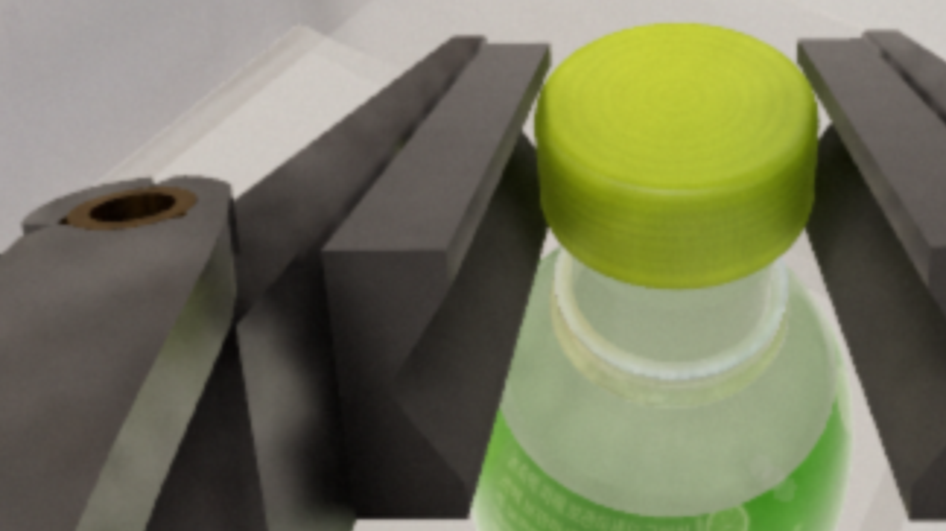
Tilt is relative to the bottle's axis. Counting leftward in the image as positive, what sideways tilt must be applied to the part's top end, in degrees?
-4°
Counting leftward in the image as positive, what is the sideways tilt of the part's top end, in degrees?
4°
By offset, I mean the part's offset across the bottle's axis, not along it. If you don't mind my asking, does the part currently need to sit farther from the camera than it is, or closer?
farther
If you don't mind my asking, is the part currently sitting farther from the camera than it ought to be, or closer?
closer
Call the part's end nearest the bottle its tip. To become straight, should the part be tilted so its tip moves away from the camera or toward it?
It should be tilted so its tip moves away from the camera.
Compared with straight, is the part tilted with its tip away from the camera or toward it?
It's tilted with its tip toward the camera.
